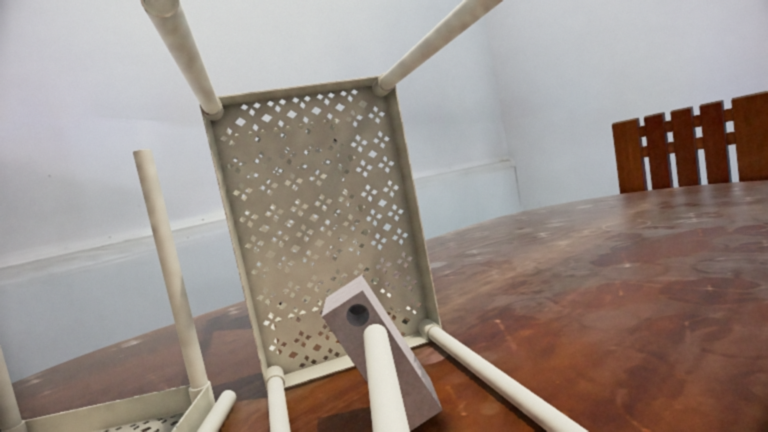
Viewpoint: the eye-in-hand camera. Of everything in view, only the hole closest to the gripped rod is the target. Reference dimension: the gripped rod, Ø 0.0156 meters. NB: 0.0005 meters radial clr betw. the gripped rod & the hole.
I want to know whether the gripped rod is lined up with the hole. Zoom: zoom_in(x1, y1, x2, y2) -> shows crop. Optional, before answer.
zoom_in(320, 280, 430, 390)
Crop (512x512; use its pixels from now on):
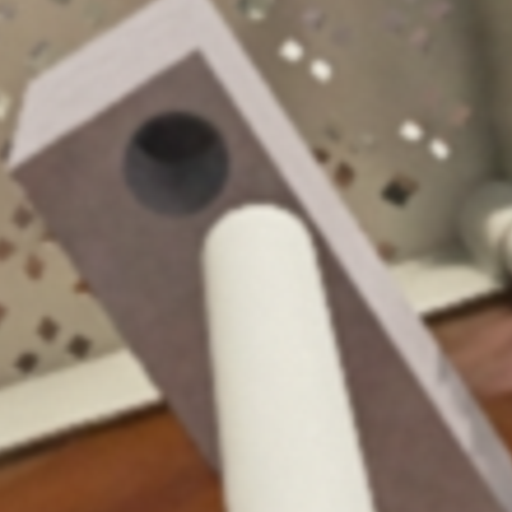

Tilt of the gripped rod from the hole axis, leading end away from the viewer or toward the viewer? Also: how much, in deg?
toward, 5°

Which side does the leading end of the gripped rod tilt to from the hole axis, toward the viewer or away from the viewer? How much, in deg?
toward, 5°

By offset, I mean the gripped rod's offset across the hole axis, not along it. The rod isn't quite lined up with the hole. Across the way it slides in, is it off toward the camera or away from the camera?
away

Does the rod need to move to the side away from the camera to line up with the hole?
No

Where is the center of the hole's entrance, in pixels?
(176,164)

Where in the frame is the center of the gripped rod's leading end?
(257,257)

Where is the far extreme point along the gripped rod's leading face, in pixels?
(261,309)

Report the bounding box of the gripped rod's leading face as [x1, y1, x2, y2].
[202, 204, 313, 309]

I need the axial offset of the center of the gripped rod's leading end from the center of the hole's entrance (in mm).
34.7 mm

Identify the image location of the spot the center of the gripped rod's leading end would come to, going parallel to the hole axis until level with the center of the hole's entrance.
(247,179)

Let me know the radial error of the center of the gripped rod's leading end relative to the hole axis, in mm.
11.5 mm
